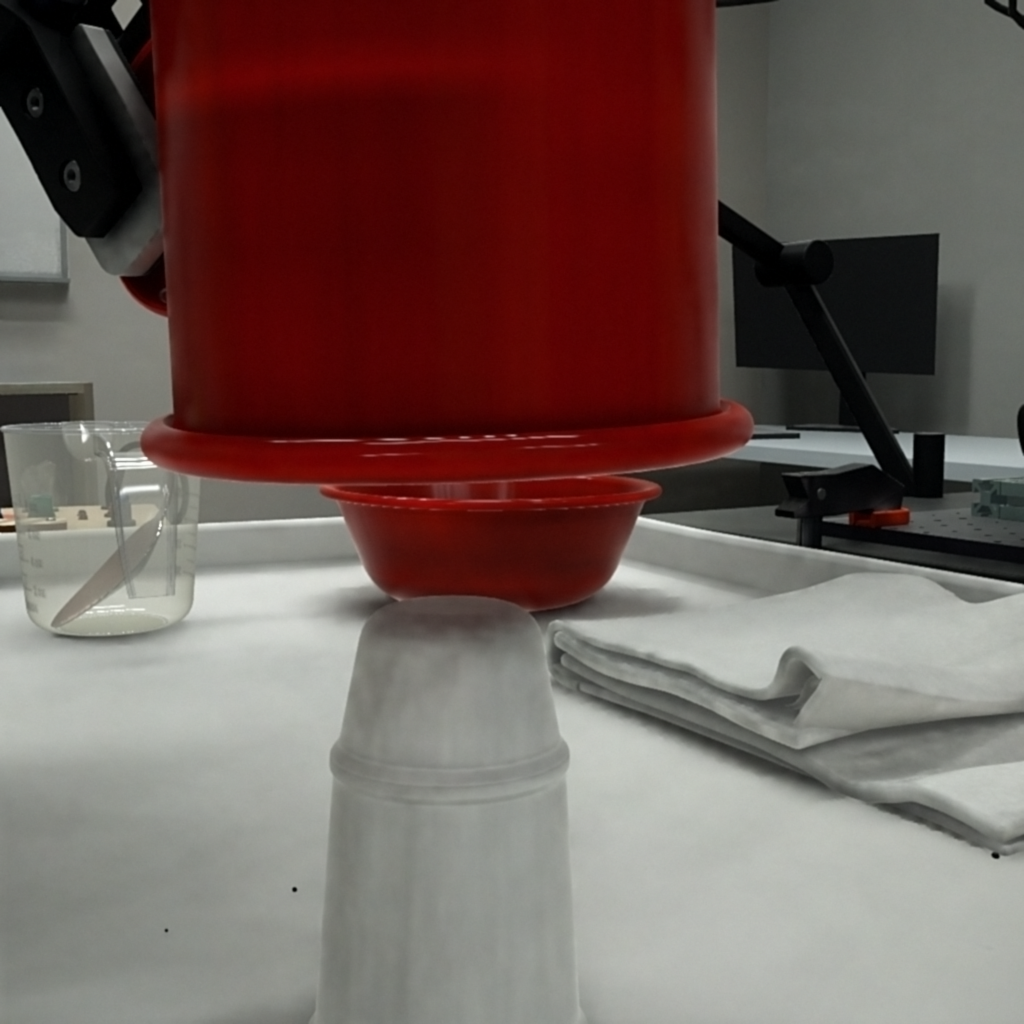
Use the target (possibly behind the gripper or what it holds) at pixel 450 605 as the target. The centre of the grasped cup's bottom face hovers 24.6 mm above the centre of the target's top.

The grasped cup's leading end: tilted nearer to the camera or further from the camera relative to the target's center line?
further

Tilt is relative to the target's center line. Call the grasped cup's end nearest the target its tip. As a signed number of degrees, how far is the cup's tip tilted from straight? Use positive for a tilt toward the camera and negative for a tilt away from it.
-3°

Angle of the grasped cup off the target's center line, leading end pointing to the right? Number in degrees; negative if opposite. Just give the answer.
+2

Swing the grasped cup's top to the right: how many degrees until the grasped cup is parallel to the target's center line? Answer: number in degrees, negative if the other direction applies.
+2

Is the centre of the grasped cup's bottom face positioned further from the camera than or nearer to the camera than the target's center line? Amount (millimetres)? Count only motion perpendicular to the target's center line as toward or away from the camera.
0 mm
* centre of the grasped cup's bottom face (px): (450, 447)
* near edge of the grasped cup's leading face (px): (451, 489)
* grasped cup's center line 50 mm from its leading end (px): (440, 110)
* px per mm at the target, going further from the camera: 1.1
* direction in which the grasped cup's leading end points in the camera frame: [0.02, 0.99, 0.16]
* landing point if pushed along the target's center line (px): (450, 605)
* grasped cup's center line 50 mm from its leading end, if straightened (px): (449, 114)
